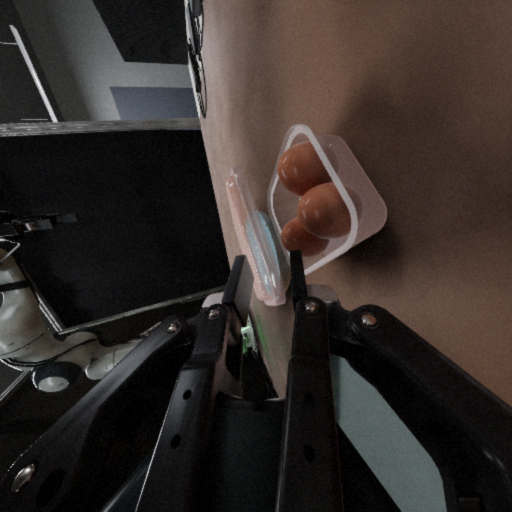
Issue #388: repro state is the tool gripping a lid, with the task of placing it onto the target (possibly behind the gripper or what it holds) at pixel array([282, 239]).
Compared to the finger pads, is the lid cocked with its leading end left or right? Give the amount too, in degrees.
right, 68 deg
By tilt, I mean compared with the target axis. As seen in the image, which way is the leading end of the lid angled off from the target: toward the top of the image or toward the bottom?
top
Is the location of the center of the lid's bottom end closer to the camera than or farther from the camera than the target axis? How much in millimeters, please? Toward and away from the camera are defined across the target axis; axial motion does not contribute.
Unclear from this view: somewhere between 11 mm closer and 1 mm closer. I'd look again from closer, or from another side.
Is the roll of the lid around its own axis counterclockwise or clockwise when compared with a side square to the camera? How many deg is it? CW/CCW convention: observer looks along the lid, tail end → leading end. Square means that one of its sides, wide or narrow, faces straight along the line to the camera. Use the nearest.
counterclockwise, 18 deg
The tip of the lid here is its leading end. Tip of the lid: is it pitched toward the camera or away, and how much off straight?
Toward, 8°
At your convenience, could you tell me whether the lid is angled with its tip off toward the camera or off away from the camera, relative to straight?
Toward
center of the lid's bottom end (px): [257, 245]
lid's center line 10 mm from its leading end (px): [246, 248]
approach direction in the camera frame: [0.94, -0.23, 0.25]
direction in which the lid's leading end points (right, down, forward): [0.95, -0.29, 0.11]
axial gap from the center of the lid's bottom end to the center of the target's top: 26 mm
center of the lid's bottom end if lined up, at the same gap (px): [256, 245]
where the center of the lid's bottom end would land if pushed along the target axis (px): [284, 239]
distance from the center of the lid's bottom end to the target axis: 3 mm
